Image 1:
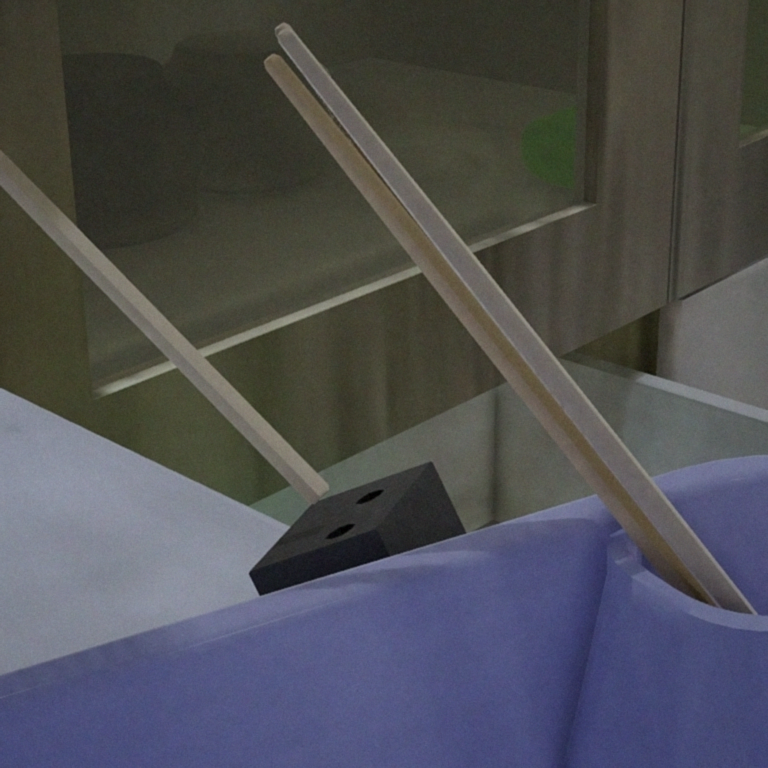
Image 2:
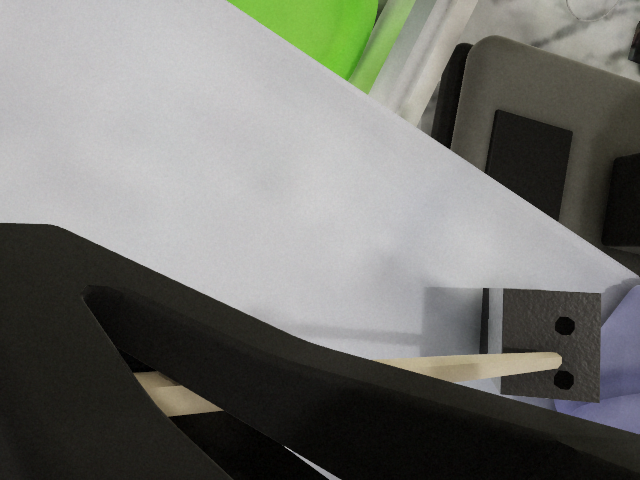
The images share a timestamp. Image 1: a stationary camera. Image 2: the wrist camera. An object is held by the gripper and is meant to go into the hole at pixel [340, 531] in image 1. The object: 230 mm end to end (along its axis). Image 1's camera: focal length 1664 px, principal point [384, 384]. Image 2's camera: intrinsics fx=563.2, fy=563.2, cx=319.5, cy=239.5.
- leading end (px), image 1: [321, 496]
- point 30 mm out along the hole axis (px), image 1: [284, 418]
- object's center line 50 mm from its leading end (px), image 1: [176, 348]
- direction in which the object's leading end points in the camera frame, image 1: [0.70, 0.71, -0.06]
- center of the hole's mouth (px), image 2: [563, 380]
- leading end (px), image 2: [554, 360]
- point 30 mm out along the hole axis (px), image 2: [583, 394]
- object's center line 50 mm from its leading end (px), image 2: [517, 363]
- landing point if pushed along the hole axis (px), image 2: [550, 357]
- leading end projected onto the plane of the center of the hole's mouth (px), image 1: [334, 523]
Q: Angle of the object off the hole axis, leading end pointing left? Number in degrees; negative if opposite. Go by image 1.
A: -18
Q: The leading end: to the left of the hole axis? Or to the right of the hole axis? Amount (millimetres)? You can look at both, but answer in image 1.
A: left, 0.4 mm
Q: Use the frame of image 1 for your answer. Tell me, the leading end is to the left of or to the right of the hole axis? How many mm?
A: left, 0.4 mm
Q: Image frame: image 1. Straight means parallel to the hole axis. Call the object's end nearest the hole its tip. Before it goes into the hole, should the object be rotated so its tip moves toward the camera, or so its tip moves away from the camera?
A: It should be rotated so its tip moves away from the camera.
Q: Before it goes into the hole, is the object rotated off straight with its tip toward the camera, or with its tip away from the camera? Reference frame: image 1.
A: It's rotated with its tip toward the camera.
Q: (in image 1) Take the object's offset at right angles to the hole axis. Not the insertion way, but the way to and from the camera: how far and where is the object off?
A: 9.5 mm too far from the camera
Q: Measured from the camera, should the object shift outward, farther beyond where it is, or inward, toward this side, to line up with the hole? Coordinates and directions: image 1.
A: Inward
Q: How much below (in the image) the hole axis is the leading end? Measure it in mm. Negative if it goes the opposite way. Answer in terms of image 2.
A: -8.3
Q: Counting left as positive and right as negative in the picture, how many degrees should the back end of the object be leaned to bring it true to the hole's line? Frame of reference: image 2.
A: -23°
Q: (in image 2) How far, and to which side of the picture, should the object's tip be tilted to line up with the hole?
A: 23° to the left
